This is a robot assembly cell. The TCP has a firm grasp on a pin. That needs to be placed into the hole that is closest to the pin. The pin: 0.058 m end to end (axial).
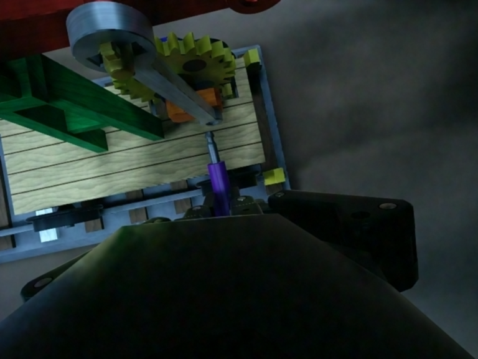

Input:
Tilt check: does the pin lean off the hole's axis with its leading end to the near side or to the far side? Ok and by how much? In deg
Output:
near side, 12 degrees
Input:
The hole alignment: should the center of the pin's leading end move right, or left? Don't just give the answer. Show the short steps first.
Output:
Leading end at (208, 131), hole at (211, 123)
Gap along the axis ≈ 5.6 mm
Pushed straight in, it lands at (206, 123)
Its miss has a component of 5.1 px left
Scale that way ≈ 1.59 px/mm
Offset = 5.1 / 1.59 = 3.2 mm
Answer: right
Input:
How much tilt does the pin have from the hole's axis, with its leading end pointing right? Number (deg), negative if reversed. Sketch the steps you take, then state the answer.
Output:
Leading end at (208, 131)
50 mm back along its center line: (226, 207)
If it were straight, that would be at (225, 210)
The difference has a component of 2.0 px right
At about 1.57 px/mm, that's 2.0 / 1.57 = 1.3 mm
Its rear end leans asin(1.3 / 50) = 1° that way, so its leading end points left
Answer: -1
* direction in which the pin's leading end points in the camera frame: [-0.22, -0.96, -0.19]
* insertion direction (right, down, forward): [-0.21, -0.98, 0.02]
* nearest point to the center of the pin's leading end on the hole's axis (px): (213, 131)
